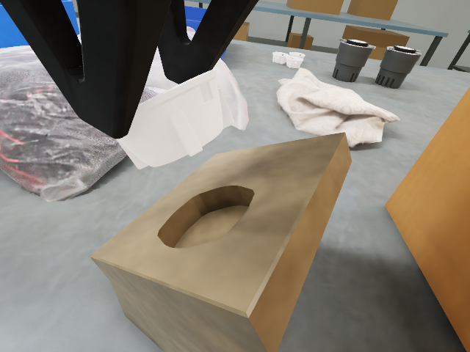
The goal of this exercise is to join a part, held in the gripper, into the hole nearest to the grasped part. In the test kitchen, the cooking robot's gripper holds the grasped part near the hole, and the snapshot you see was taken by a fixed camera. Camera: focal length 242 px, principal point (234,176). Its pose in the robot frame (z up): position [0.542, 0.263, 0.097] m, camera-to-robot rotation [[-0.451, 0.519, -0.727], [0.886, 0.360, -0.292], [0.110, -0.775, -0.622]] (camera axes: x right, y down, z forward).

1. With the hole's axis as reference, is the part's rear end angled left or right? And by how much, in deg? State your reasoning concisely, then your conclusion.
Leading end at (186,145)
10 mm back along its center line: (171,118)
If it were straight, that would be at (172,118)
The difference has a component of 1.2 px left
At about 3.1 px/mm, that's 1.2 / 3.1 = 0.4 mm
Its rear end leans asin(0.4 / 10) = 2° that way, so its leading end points right
=> 2° left
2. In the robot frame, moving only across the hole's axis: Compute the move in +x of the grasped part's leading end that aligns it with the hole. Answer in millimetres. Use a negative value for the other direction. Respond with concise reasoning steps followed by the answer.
Move right ≈ -4.9 mm, along [-0.74, 0.57, 0.36]
Move away from the camera ≈ -1.9 mm, along [-0.67, -0.63, -0.39]
x: -4.9 × -0.74 + -1.9 × -0.67 = 4.9 mm
=> 4.9
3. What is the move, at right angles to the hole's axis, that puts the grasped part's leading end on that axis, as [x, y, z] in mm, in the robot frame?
[4.9, -1.6, -1.0]
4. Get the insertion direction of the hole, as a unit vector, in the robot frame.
[0.00, 0.53, -0.85]
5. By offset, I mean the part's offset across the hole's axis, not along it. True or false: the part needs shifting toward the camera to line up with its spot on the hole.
True
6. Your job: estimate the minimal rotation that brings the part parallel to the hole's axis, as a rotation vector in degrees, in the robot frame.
[-2, -1, -1]
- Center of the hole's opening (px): (205,212)
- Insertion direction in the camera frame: [0.38, 0.85, 0.37]
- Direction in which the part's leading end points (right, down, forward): [0.42, 0.83, 0.37]
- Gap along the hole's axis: 24.7 mm
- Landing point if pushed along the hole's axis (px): (216,204)
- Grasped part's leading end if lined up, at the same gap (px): (173,153)
